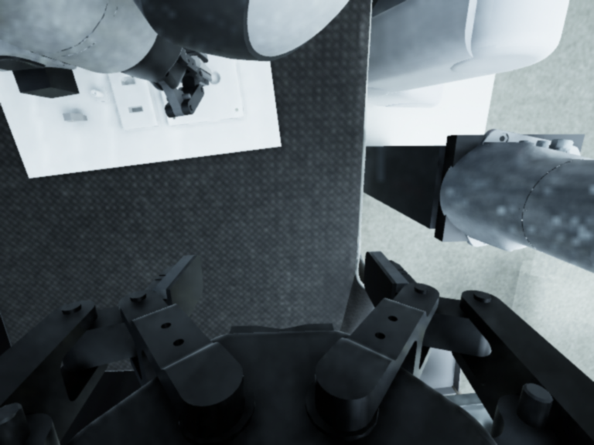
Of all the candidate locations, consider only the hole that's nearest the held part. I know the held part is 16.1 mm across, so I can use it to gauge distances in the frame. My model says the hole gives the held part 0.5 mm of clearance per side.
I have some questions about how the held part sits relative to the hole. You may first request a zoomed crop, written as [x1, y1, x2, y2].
[150, 20, 250, 120]
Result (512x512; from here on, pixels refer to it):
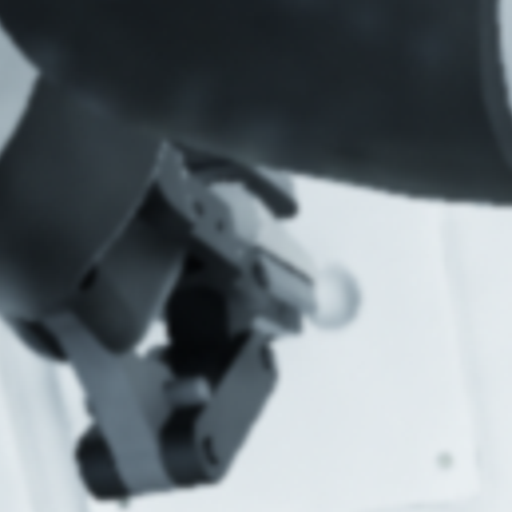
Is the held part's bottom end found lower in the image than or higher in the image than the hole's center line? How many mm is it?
0.0 mm
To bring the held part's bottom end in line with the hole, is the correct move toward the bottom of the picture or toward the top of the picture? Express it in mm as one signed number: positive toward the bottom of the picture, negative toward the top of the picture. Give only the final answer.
0.0
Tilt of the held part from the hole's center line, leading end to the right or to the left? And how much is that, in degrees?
right, 1 degree
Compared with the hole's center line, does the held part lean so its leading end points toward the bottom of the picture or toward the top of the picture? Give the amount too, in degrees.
0 degrees
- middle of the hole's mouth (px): (327, 294)
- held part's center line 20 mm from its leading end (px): (265, 255)
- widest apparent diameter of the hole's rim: 71 px
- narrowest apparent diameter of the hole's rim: 63 px
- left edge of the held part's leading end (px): (256, 276)
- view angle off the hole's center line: 17 degrees
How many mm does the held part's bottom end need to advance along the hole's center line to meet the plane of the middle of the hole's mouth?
Unclear from this far: about 9 to 55 mm. A closer look would settle it.
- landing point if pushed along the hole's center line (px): (305, 294)
